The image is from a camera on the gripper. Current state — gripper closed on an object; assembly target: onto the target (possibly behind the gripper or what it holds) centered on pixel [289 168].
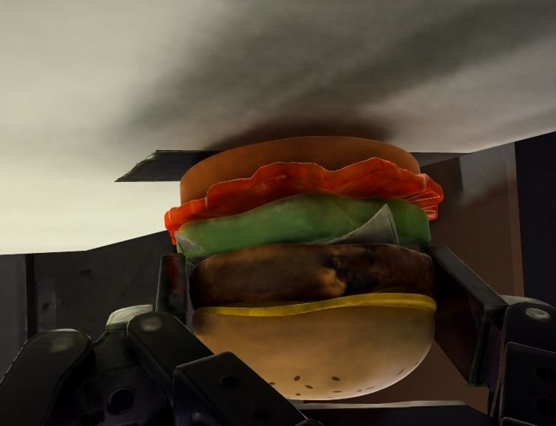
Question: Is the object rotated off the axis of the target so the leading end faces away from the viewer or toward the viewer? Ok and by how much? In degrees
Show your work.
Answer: If it were straight, the object would be seen about 81° from end-on
It's seen about 73° from end-on
Its back end leans 81 - 73 = 8° toward the viewer, so its leading end points away from the viewer
So: away, 8 degrees
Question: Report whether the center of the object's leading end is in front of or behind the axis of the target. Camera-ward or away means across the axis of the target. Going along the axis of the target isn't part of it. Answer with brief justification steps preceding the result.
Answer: Leading end at [291, 175], target at [289, 168]
Gap along the axis ≈ 6.9 mm
Pushed straight on, it lands at [289, 153]
Its miss has a component of 14.9 px toward the viewer
Scale that way ≈ 0.54 px/mm
Offset = 14.9 / 0.54 = 27.6 mm
So: in front
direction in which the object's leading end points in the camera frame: [-0.04, -0.97, 0.24]
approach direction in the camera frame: [-0.07, -0.99, 0.10]
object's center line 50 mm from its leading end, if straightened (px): [306, 343]
